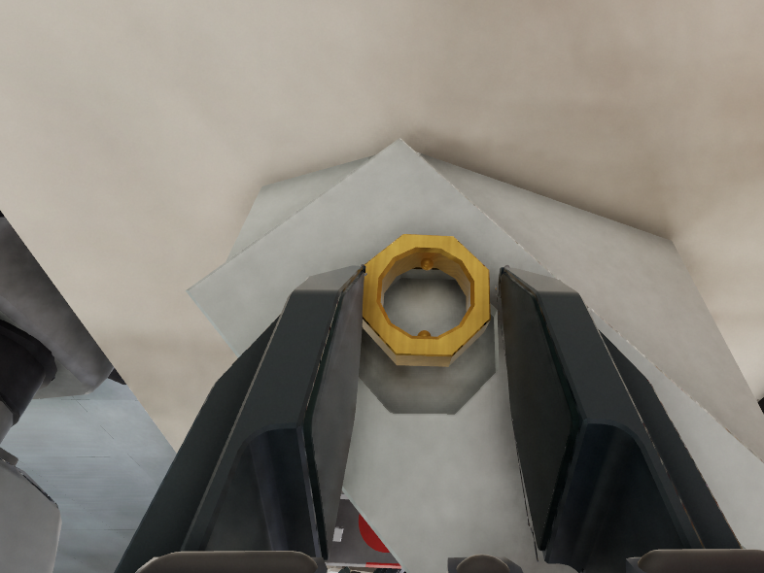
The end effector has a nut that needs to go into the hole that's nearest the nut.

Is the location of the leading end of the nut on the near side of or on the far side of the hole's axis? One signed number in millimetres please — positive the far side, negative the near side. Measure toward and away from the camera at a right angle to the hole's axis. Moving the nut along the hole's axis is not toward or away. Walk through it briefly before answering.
Leading end at [424, 306], hole at [425, 336]
Gap along the axis ≈ 1.7 mm
Pushed straight in, it lands at [424, 309]
Its miss has a component of 27.6 px to the far side
Scale that way ≈ 4.24 px/mm
Offset = 27.6 / 4.24 = 6.5 mm
=> 6.5
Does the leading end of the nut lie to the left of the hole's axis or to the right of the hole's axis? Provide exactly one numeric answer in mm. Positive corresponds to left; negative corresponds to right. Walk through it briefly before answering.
Leading end at [424, 306], hole at [425, 336]
Gap along the axis ≈ 1.7 mm
Pushed straight in, it lands at [424, 309]
Its miss has a component of 0.4 px left
Scale that way ≈ 4.37 px/mm
Offset = 0.4 / 4.37 = 0.1 mm
=> 0.1
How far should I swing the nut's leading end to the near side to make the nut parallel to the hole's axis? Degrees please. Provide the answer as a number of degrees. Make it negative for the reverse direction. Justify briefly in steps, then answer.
If it were straight, the nut would be seen about 18° from end-on
It's seen about 19° from end-on
Its back end leans 19 - 18 = 1° to the far side, so its leading end points to the near side
=> -1
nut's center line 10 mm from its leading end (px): [426, 291]
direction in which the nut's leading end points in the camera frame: [-0.08, 0.45, 0.89]
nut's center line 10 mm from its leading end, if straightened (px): [424, 291]
